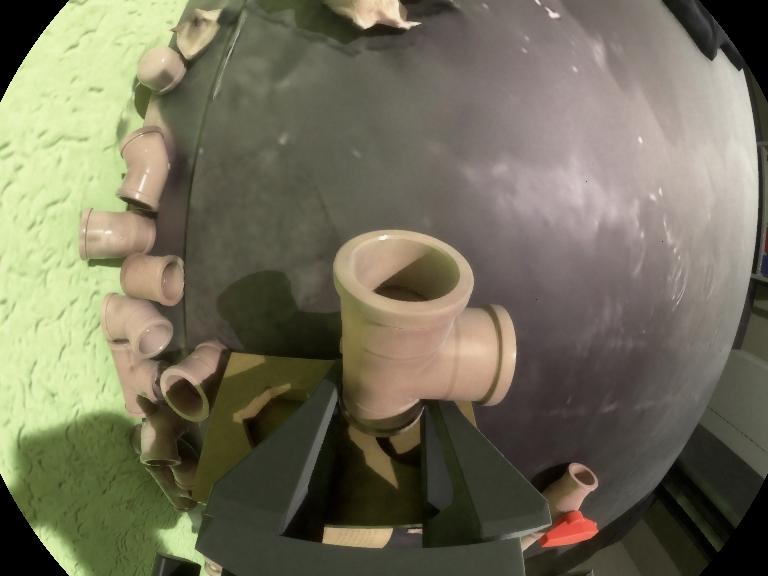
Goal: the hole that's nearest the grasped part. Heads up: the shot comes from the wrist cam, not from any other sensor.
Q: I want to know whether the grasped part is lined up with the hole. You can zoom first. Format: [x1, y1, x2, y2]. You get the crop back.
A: [260, 240, 560, 540]
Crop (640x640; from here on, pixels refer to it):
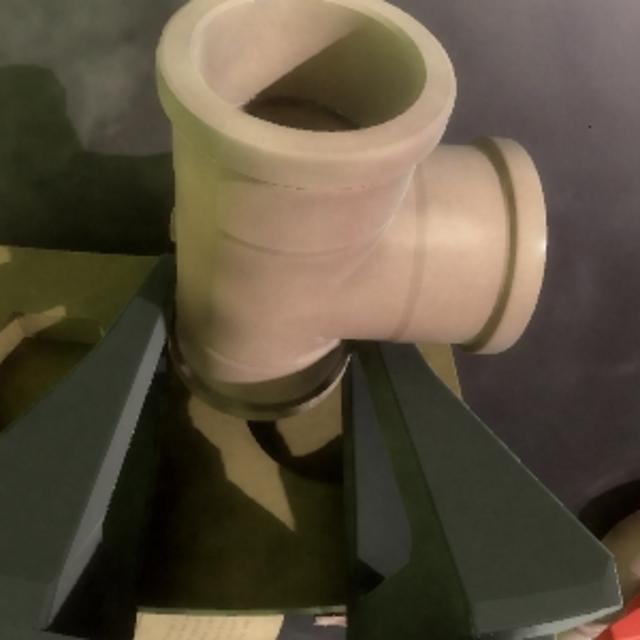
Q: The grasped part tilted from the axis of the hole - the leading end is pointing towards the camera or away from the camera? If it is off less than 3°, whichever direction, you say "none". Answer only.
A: none
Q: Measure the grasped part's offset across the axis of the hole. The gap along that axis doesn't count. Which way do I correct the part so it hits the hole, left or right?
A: right
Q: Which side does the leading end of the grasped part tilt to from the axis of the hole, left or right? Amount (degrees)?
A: 0°
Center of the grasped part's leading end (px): (259, 339)
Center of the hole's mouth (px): (335, 395)
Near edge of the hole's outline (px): (311, 480)
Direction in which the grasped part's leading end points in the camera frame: [-0.09, 0.76, 0.64]
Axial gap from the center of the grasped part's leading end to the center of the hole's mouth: 16 mm
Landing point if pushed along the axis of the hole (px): (252, 374)
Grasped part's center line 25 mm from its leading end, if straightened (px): (271, 268)
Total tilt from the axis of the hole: 0°
